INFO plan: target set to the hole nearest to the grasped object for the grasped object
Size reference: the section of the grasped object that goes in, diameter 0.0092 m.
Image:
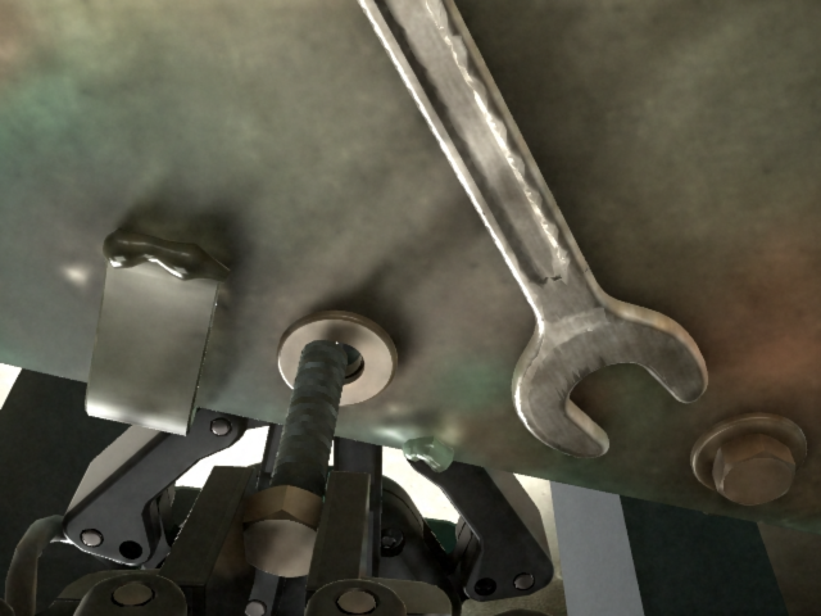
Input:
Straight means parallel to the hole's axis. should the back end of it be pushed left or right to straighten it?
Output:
right
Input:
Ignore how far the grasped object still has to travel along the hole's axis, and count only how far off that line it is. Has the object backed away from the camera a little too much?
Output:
No
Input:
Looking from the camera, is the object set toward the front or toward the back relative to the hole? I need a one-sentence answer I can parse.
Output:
It is set toward the front.
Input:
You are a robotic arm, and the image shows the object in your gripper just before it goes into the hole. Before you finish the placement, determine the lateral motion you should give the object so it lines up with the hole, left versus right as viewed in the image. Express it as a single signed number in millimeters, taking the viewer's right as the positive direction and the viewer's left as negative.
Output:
+2.5 mm
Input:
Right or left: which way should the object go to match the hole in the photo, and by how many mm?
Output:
Right, 2.5 mm
